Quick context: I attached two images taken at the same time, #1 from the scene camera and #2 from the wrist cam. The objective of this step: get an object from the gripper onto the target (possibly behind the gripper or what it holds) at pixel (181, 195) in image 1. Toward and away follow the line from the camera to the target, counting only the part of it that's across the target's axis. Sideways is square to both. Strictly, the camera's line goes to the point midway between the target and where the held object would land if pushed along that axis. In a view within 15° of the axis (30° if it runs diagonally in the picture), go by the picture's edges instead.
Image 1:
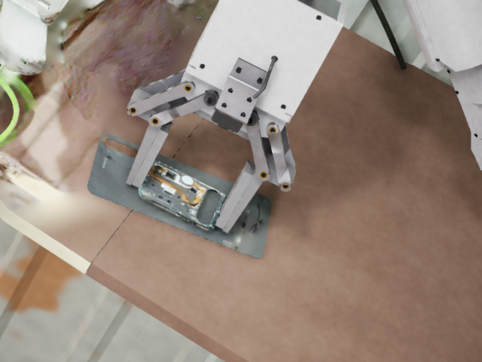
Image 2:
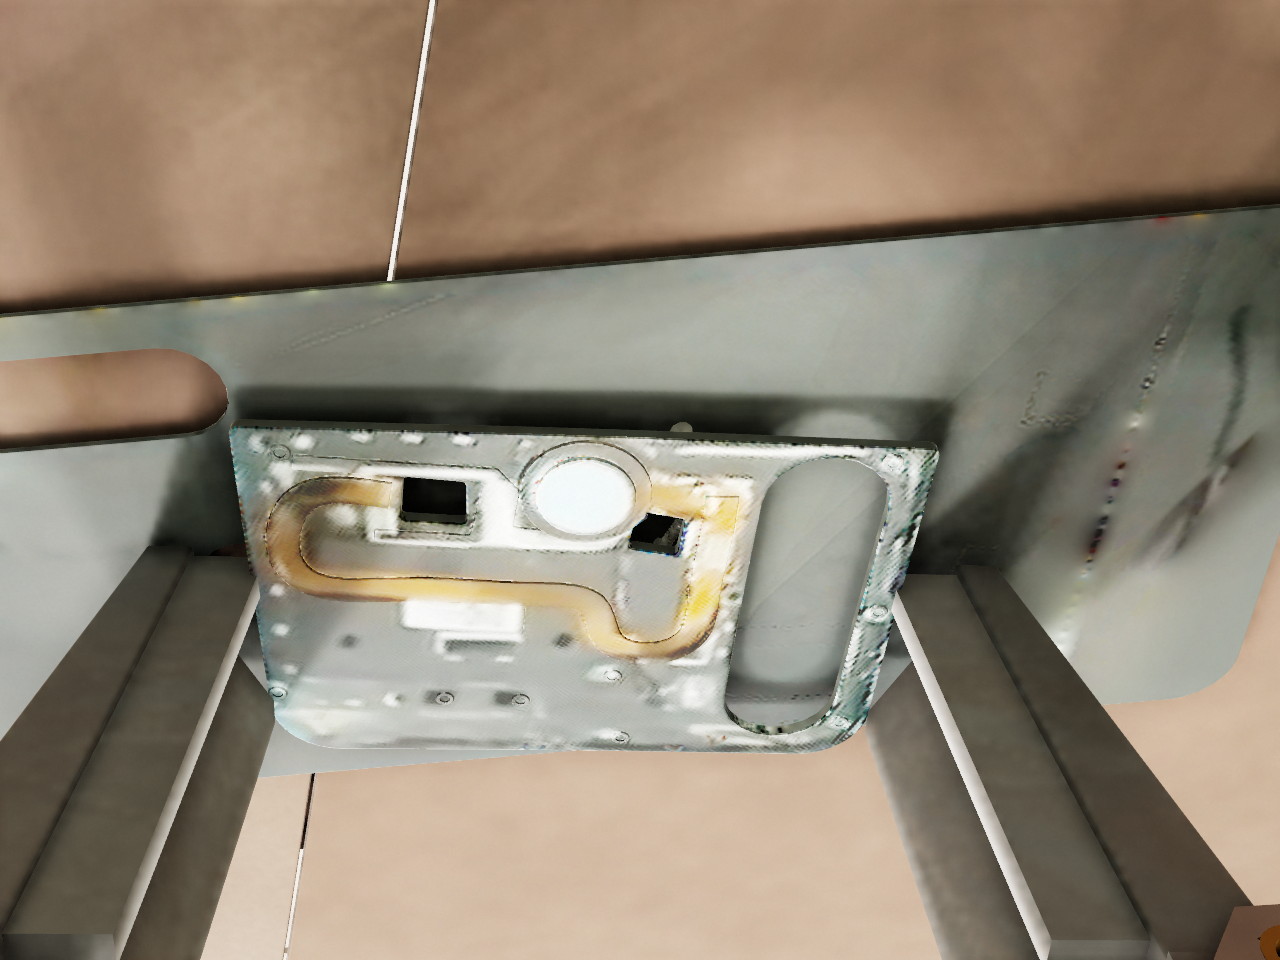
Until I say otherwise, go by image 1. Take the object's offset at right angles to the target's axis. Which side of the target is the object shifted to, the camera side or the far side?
The camera side, 4.4 mm.
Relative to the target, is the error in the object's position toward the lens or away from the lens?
Toward the lens
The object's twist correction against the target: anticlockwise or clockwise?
The twist correction is anticlockwise.
